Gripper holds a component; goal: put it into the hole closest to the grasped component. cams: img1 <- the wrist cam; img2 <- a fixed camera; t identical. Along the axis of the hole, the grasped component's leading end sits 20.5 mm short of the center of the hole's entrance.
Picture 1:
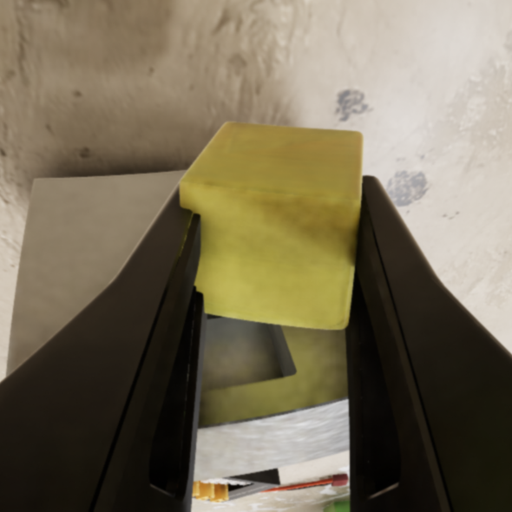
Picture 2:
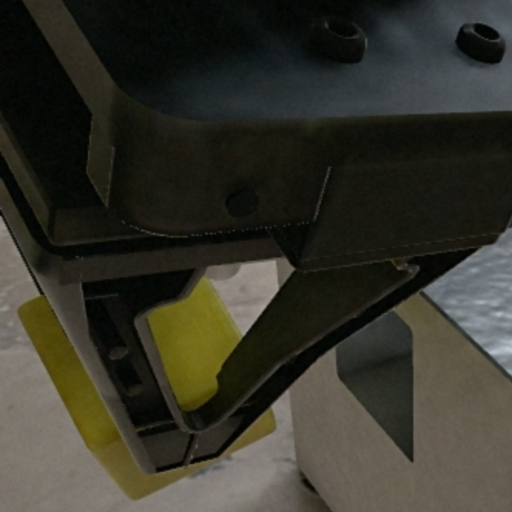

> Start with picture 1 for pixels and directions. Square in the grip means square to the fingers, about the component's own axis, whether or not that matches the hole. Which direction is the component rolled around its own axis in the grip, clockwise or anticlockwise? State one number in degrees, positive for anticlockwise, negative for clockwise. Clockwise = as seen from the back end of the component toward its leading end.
-10
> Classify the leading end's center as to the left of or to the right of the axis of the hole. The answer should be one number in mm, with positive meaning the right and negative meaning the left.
14.6
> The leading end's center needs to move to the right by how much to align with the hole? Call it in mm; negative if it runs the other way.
-14.6
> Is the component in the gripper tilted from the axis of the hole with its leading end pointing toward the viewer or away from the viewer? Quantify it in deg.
Toward, 13 degrees
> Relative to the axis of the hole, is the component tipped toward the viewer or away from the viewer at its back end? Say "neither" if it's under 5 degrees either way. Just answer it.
Away
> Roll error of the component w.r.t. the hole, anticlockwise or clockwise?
Clockwise
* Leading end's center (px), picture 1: (278, 278)
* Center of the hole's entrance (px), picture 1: (212, 331)
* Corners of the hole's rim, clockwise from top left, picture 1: (138, 288), (263, 273), (298, 374), (150, 396)
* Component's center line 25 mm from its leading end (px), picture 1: (281, 176)
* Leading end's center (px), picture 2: (234, 337)
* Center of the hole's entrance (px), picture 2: (371, 355)
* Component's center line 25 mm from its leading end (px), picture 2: (101, 398)
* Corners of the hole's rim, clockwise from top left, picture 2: (328, 244), (412, 329), (413, 465), (336, 376)
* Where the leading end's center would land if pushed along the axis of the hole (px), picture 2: (335, 307)
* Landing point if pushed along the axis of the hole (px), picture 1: (275, 329)
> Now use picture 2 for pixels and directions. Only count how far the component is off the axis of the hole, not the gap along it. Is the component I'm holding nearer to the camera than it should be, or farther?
It's farther than it should be.
